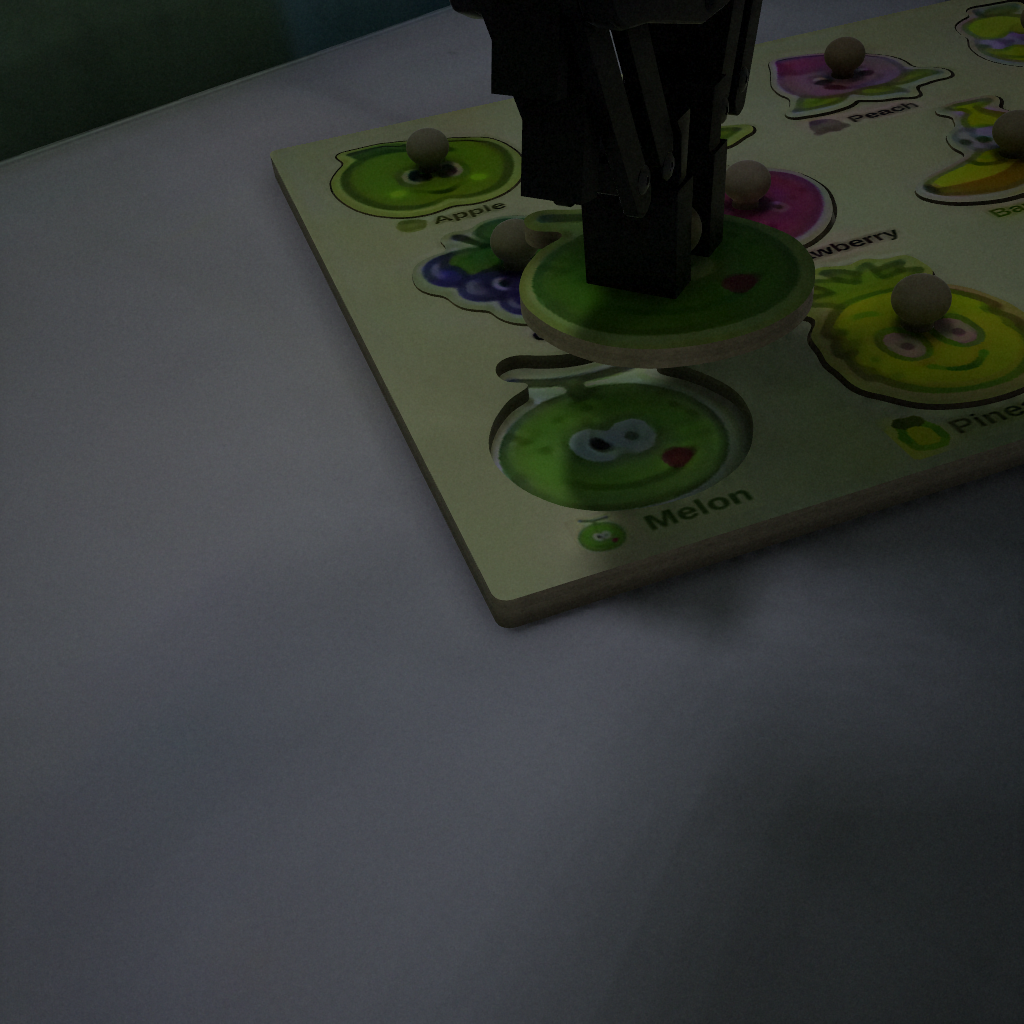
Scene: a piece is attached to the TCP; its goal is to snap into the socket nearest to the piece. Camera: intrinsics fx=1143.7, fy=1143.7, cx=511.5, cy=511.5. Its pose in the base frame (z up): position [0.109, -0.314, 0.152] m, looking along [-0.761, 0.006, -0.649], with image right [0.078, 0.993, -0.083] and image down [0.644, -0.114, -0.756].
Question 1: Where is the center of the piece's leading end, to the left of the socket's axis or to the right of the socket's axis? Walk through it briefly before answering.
Lower end at (648, 277), socket at (606, 413)
Gap along the axis ≈ 35.1 mm
Pushed straight in, it lands at (649, 426)
Its miss has a component of 42.2 px to the right
Scale that way ≈ 4.74 px/mm
Offset = 42.2 / 4.74 = 8.9 mm
Answer: Right
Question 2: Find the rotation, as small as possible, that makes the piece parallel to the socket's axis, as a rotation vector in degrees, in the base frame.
[0, 1, 0]
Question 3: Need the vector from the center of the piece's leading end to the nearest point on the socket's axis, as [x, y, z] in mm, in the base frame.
[-6.4, -8.1, 0.0]
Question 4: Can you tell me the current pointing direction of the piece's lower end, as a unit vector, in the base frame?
[0.01, 0.00, -1.00]
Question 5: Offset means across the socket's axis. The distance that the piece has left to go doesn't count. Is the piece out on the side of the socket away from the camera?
No
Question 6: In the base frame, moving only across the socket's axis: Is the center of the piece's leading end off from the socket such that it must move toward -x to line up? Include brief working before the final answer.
Move to the right ≈ -8.9 mm, along [0.14, 0.99, 0.00]
Move away from the viewer ≈ 5.2 mm, along [-0.99, 0.14, 0.00]
x: -8.9 × 0.14 + 5.2 × -0.99 = -6.4 mm
Answer: Yes
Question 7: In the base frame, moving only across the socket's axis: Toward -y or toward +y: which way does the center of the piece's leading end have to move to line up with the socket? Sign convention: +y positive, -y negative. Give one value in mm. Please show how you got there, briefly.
Move to the right ≈ -8.9 mm, along [0.14, 0.99, 0.00]
Move away from the viewer ≈ 5.2 mm, along [-0.99, 0.14, 0.00]
y: -8.9 × 0.99 + 5.2 × 0.14 = -8.1 mm
Answer: -8.1
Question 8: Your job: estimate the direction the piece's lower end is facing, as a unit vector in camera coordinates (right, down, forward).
[0.08, 0.76, 0.64]
